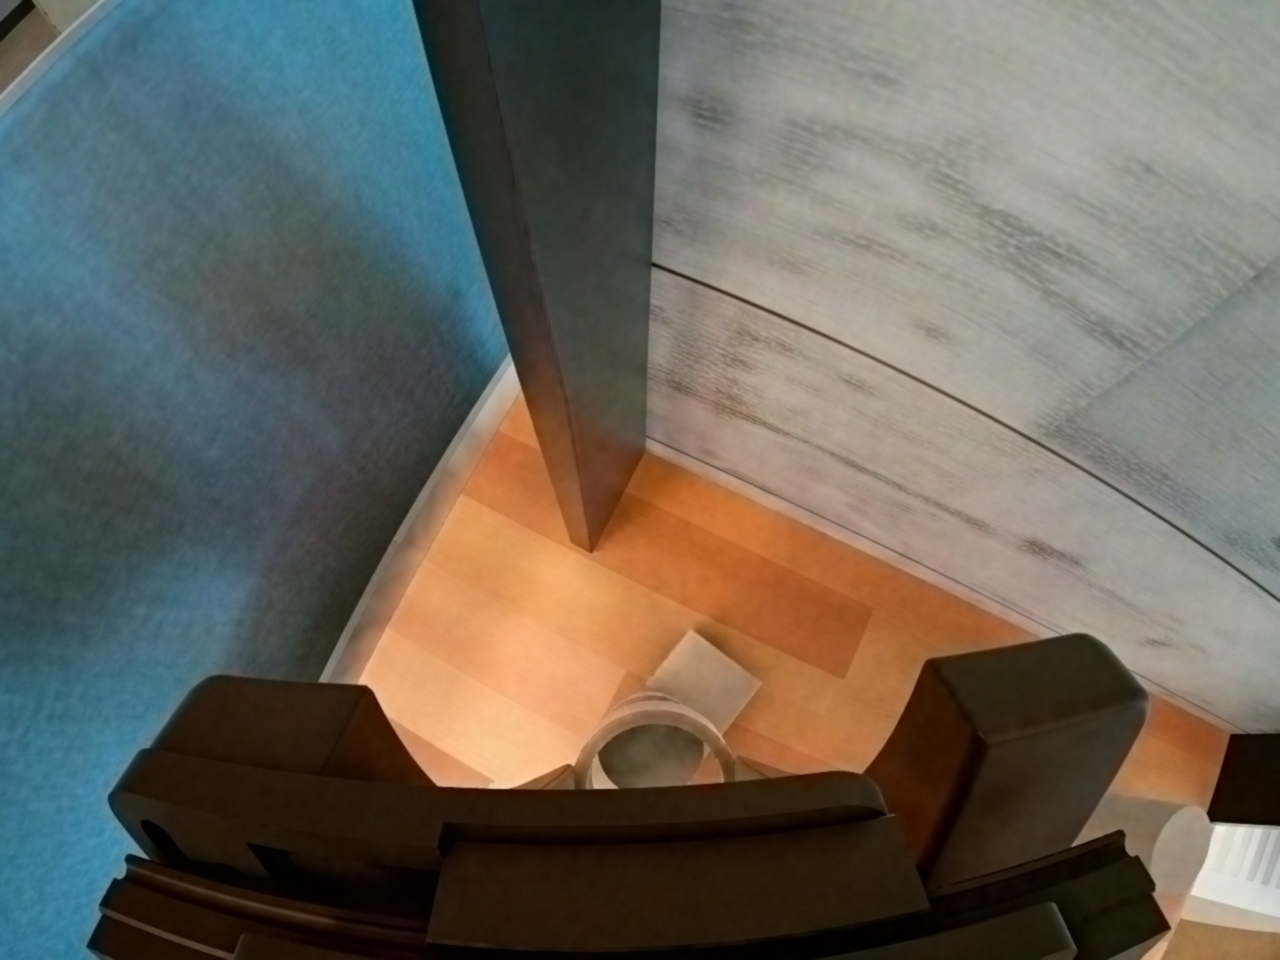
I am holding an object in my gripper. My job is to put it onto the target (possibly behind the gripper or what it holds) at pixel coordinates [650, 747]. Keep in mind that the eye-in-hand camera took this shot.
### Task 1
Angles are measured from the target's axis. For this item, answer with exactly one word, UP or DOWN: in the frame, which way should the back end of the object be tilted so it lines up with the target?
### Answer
UP
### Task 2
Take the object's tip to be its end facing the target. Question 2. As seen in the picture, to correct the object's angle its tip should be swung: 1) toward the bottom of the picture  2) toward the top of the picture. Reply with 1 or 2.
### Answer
1
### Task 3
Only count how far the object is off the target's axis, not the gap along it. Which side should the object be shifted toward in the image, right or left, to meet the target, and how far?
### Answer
Left, 0.9 mm
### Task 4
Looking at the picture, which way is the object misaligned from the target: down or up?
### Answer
Down
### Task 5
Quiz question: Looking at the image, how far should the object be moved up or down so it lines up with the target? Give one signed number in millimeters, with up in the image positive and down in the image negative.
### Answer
+6.7 mm
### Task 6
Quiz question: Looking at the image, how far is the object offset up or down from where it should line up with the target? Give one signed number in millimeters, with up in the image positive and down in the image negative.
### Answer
-6.7 mm
